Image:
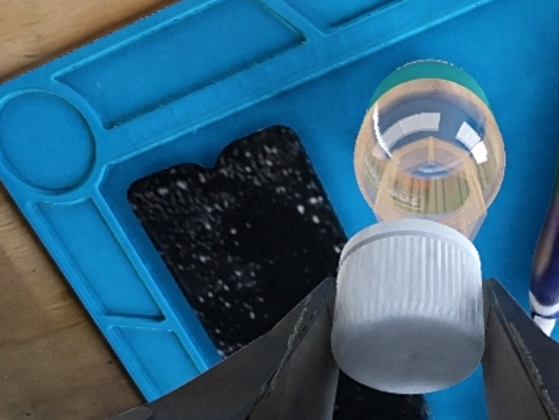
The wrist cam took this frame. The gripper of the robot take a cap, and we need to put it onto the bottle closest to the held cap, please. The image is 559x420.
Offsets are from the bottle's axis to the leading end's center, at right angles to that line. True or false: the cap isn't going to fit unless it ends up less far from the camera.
True
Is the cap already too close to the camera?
No
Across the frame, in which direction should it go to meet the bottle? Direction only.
right
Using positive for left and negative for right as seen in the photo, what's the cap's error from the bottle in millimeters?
+4.4 mm
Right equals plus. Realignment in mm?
4.4 mm
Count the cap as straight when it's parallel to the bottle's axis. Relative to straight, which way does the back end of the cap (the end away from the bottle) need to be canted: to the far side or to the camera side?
Camera side
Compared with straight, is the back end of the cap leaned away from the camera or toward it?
Away from the camera
